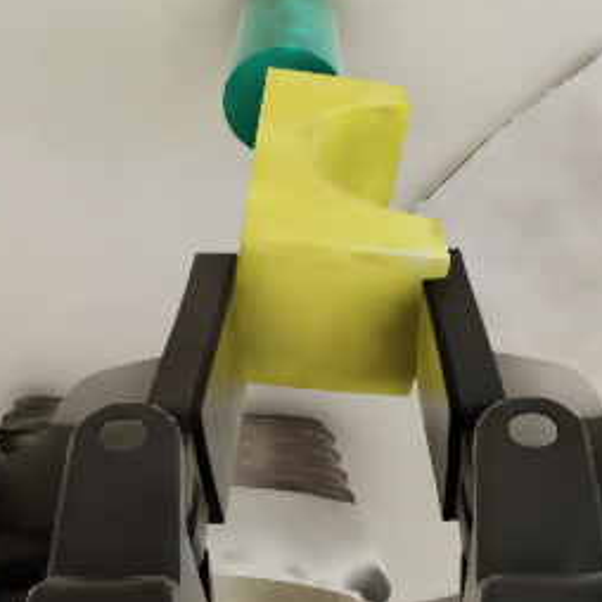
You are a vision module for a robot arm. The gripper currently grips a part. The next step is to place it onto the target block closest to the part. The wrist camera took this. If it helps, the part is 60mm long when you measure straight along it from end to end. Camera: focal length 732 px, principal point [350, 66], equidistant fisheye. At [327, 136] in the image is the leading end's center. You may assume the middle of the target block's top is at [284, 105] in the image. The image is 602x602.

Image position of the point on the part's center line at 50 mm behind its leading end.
[330, 283]
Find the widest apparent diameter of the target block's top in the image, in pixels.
124 px
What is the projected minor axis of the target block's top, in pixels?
112 px
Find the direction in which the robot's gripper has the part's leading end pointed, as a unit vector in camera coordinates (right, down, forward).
[-0.04, -0.38, 0.92]
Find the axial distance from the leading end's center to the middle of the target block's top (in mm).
9.3 mm
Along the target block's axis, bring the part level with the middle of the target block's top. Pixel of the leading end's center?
[326, 117]
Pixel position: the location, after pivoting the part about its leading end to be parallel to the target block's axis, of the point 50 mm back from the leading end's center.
[336, 284]
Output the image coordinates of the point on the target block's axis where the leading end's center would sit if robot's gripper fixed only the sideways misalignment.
[283, 124]
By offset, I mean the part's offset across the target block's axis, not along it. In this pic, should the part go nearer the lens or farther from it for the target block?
Nearer
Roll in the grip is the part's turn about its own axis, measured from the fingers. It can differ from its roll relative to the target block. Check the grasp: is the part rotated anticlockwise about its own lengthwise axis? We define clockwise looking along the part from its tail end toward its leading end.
No
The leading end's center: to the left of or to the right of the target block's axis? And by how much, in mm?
Right, 9.5 mm
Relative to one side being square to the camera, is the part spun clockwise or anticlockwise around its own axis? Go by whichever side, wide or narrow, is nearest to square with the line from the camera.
Clockwise
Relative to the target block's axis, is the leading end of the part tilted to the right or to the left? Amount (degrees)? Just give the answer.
Right, 1°
